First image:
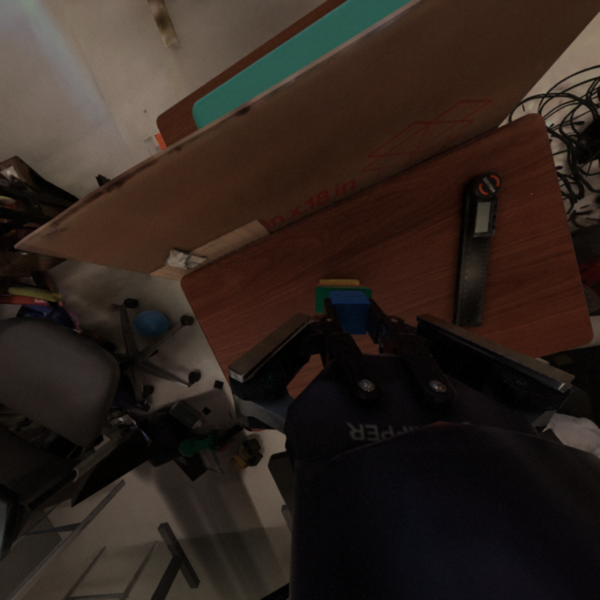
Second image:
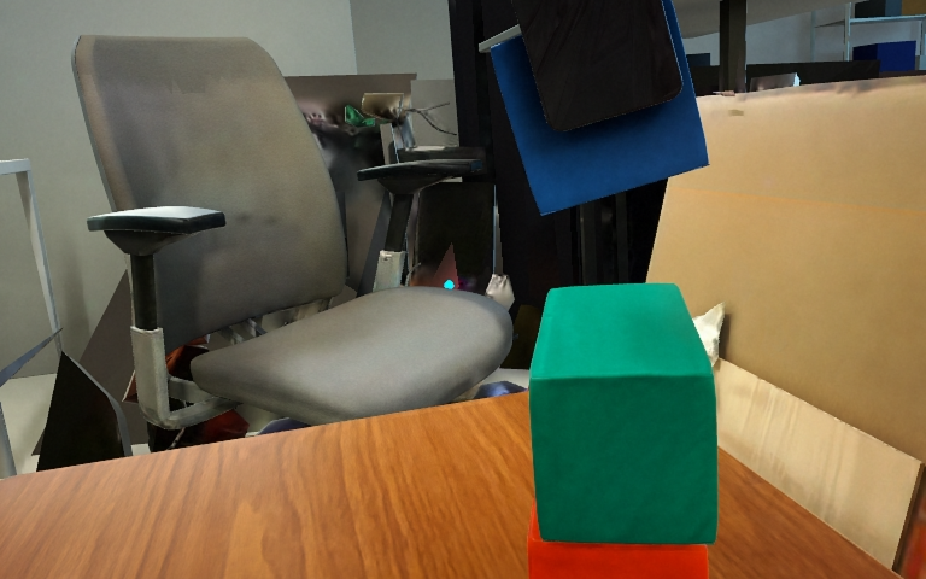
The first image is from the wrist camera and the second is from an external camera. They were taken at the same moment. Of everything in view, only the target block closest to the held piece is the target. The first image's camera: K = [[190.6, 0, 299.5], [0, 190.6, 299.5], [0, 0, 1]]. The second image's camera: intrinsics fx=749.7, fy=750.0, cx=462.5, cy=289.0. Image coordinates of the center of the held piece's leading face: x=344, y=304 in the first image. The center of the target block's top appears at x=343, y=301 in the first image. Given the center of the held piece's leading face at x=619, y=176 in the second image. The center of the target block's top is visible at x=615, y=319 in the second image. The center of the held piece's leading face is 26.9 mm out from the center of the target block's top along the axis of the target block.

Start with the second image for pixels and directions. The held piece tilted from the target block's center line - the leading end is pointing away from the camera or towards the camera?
away
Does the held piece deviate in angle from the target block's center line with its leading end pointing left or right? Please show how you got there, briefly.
Leading end at x=619, y=176
10 mm back along its center line: x=604, y=123
If it were straight, that would be at x=617, y=120
The difference has a component of 13.3 px left
At about 5.68 px/mm, that's 13.3 / 5.68 = 2.3 mm
Its tail end leans asin(2.3 / 10) = 13° that way, so its leading end points right
So: right
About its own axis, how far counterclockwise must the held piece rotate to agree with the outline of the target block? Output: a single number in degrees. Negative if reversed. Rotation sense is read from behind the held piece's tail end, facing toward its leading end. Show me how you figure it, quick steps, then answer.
Across its leading end, its midline runs from x=543, y=199 to x=698, y=151
Matched to the target block, that would run from x=543, y=199 to x=698, y=151
So it's rolled about 0°
So: 0
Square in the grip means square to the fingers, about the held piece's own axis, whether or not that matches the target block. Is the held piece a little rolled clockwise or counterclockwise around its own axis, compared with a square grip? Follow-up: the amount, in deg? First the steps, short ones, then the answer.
Across its leading end, its midline runs from x=543, y=199 to x=698, y=151
Square in the fingers, that would run from x=543, y=199 to x=698, y=151
So it's rolled about 0°
So: 0°
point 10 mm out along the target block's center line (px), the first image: x=343, y=303
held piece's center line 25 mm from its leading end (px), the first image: x=349, y=317
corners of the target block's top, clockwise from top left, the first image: x=315, y=287, x=372, y=288, x=370, y=315, x=315, y=313
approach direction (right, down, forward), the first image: [0.12, -0.17, 0.98]
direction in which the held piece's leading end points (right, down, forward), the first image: [0.05, -0.40, 0.91]
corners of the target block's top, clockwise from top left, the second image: x=547, y=286, x=677, y=281, x=720, y=372, x=524, y=375
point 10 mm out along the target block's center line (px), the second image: x=613, y=268
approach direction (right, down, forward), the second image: [0.08, 0.97, 0.23]
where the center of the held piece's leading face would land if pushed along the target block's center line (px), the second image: x=623, y=317
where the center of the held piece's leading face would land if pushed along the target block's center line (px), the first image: x=341, y=299
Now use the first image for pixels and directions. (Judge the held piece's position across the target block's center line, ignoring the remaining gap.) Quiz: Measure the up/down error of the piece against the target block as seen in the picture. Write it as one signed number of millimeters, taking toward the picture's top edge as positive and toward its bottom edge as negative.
+1.6 mm
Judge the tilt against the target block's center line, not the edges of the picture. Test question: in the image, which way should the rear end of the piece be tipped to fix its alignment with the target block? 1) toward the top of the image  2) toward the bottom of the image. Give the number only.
1
